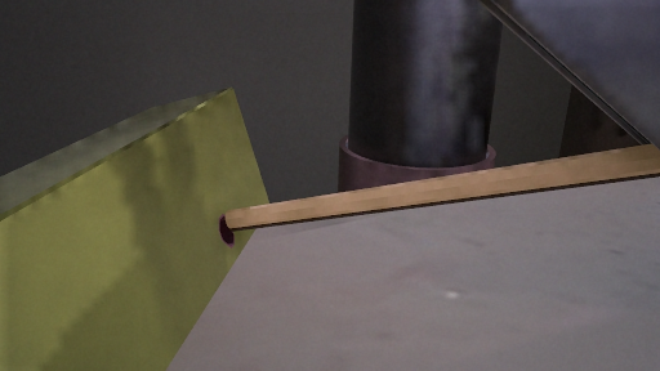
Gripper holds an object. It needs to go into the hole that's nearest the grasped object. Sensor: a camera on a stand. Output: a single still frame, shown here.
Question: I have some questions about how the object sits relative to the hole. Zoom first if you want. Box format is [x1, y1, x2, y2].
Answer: [150, 140, 330, 320]
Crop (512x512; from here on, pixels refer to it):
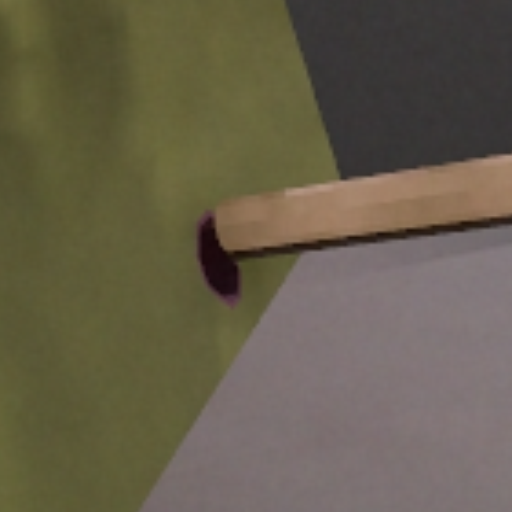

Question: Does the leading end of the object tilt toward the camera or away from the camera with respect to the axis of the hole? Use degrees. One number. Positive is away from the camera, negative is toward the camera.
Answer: 0
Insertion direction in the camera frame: [-0.96, 0.20, 0.21]
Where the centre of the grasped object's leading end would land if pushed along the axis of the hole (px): (200, 237)
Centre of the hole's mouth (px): (218, 262)

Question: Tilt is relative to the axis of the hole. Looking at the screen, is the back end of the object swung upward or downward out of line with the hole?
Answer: downward

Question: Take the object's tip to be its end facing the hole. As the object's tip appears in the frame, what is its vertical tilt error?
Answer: Tip tilted up

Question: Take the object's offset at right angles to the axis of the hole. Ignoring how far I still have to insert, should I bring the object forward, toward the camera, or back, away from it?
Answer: I should bring it back.

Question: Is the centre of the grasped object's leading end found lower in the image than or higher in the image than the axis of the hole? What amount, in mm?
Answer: Higher, 2.4 mm

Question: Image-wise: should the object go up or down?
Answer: Down
